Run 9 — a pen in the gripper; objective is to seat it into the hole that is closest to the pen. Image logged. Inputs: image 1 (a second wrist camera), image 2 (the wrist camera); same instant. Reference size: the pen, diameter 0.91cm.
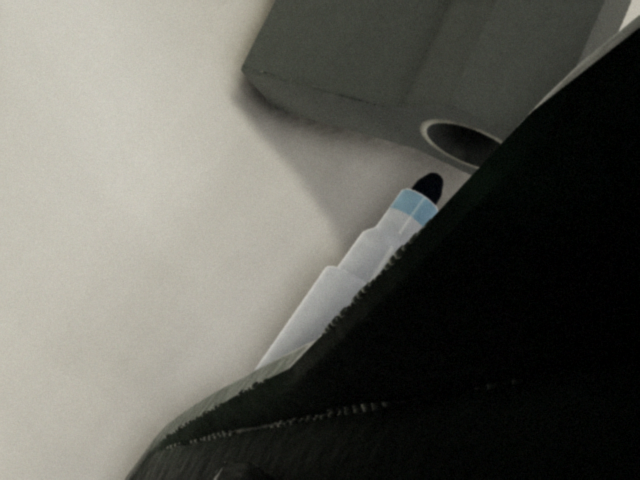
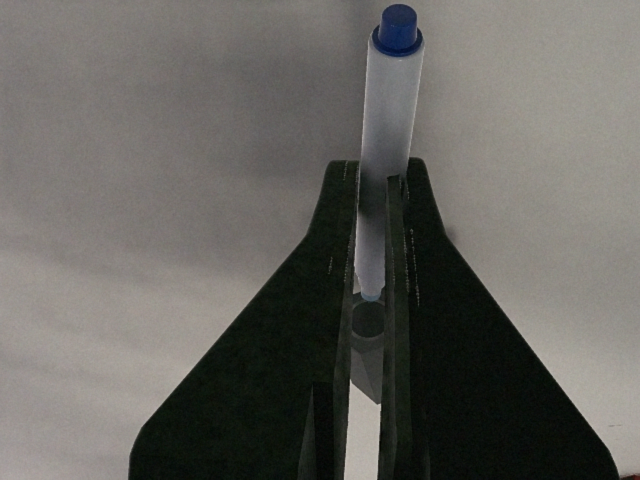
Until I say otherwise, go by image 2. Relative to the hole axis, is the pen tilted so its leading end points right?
No
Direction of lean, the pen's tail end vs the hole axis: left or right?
Right
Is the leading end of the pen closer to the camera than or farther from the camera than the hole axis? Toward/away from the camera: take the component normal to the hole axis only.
Farther
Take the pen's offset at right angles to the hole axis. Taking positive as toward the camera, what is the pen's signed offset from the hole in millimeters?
-3.3 mm
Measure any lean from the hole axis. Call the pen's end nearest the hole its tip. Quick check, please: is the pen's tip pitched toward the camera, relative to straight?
No
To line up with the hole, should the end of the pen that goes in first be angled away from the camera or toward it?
toward
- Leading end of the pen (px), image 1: (437,175)
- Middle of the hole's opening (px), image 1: (470,147)
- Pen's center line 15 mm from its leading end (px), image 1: (366,280)
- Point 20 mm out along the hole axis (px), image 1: (398,309)
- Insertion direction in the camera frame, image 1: [0.42, -0.89, 0.15]
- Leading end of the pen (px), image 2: (369,300)
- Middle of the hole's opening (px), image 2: (369,319)
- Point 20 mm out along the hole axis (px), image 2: (358,280)
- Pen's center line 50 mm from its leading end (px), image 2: (382,179)
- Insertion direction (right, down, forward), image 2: [0.19, 0.55, 0.81]
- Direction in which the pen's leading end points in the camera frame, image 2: [0.01, 0.55, 0.83]
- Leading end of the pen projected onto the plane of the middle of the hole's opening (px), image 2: (371,306)
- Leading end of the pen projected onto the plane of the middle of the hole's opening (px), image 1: (450,148)
